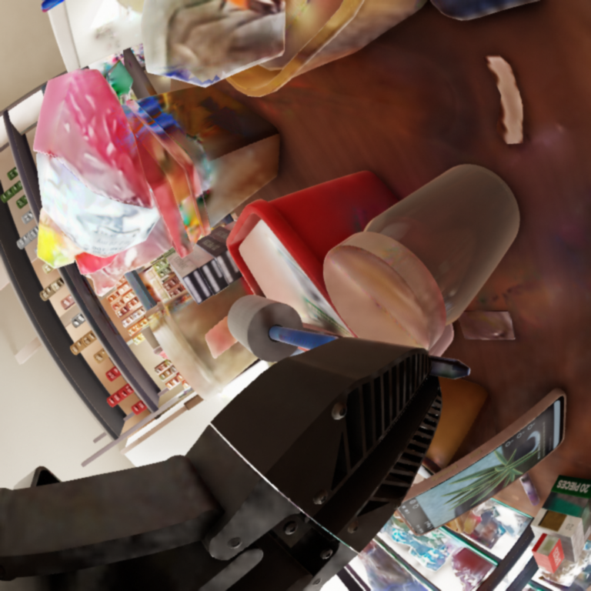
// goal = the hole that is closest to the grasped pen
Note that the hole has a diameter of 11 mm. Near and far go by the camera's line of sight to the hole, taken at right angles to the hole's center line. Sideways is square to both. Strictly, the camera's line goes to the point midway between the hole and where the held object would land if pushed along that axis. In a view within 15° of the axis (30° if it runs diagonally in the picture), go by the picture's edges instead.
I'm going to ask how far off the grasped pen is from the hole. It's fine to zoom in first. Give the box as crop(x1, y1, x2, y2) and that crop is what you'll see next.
crop(230, 270, 330, 370)
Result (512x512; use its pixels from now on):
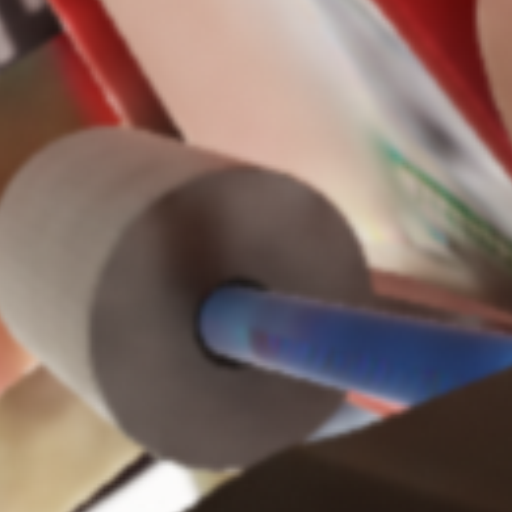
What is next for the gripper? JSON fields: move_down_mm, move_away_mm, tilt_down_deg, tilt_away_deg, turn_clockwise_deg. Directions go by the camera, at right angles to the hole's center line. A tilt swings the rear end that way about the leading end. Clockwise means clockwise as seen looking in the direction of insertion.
{"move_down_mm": -0.4, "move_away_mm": 2.8, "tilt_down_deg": 8, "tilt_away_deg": -4, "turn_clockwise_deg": 0}
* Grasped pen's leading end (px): (219, 317)
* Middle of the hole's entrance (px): (237, 323)
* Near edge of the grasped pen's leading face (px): (196, 304)
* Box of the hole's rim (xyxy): [194, 277, 279, 368]
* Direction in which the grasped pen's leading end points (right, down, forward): [-0.57, -0.01, 0.82]
